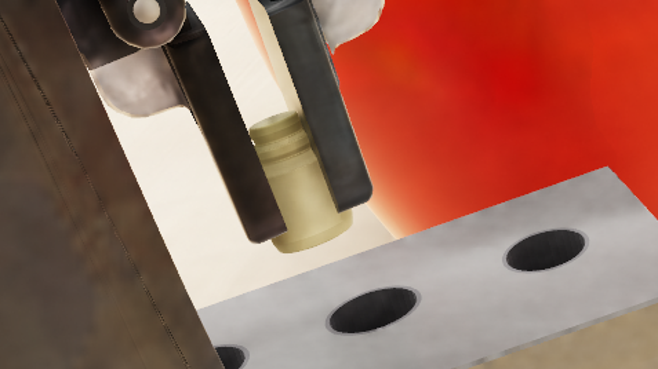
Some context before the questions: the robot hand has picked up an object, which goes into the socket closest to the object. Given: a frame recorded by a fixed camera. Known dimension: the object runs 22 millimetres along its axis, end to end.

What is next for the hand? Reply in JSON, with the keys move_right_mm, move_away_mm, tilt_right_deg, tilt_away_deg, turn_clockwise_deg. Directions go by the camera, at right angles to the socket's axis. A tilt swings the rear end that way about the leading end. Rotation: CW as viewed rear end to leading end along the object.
{"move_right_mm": 5.1, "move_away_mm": -7.5, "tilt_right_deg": 1, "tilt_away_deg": -8, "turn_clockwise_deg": 0}
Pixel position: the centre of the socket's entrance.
(372, 310)
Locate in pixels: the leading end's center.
(316, 238)
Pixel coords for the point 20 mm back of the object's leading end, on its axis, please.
(275, 130)
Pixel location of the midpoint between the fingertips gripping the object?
(302, 205)
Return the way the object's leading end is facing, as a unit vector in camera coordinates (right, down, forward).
[0.34, 0.89, 0.30]
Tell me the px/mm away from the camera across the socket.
2.8
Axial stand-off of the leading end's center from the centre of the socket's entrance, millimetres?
13 mm
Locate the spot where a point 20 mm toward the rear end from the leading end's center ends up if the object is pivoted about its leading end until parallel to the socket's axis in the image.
(279, 134)
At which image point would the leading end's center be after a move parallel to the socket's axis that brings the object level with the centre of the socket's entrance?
(338, 300)
